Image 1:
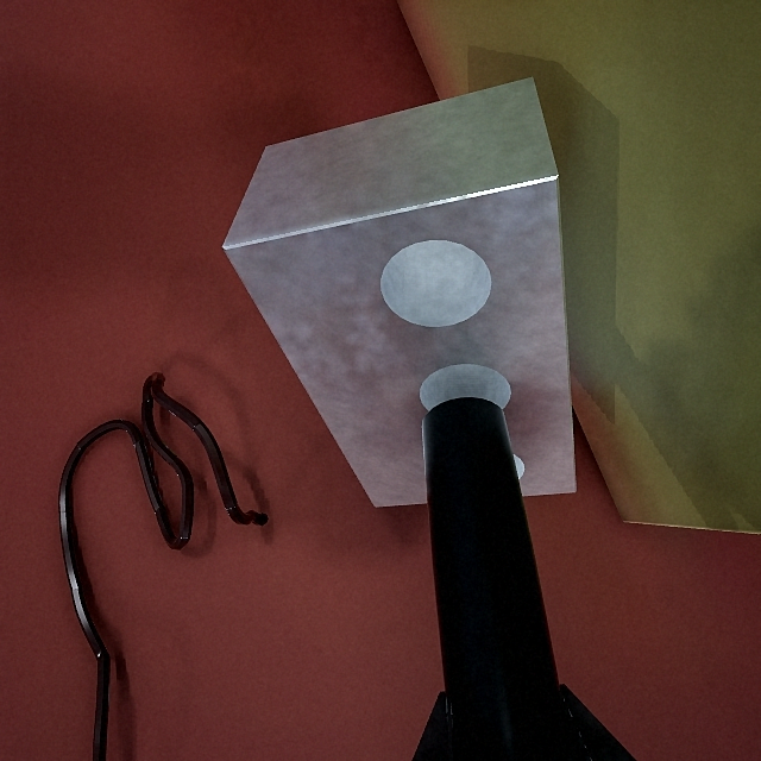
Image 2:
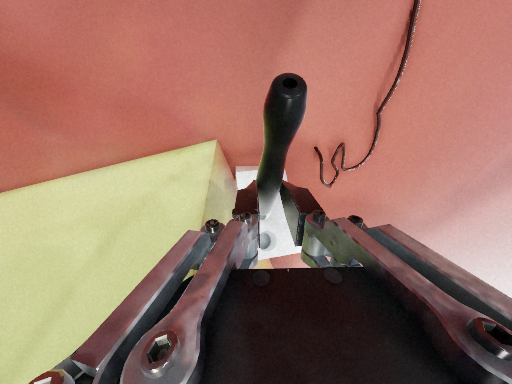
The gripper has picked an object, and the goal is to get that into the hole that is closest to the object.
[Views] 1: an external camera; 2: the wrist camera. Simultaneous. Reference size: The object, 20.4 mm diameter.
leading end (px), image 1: (462, 419)
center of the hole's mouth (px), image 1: (464, 394)
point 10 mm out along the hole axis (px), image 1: (465, 428)
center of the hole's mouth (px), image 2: (261, 210)
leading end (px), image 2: (263, 207)
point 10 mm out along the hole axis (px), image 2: (263, 208)
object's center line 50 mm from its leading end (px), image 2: (266, 190)
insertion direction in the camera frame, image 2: [-0.12, 0.28, 0.95]
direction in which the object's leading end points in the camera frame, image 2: [-0.01, 0.36, 0.93]
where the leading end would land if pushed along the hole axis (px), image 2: (262, 207)
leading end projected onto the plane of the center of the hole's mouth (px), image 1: (462, 402)
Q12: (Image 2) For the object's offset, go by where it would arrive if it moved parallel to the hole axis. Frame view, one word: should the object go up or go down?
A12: down
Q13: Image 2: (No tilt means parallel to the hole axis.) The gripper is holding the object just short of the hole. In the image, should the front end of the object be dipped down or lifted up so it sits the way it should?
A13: up
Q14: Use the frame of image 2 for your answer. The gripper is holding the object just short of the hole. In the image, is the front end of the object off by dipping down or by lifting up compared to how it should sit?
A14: down
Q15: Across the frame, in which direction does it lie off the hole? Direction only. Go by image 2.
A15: right
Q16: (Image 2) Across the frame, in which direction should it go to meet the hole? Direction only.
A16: left
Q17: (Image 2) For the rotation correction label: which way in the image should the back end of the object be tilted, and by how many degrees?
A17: Right, 5.8°
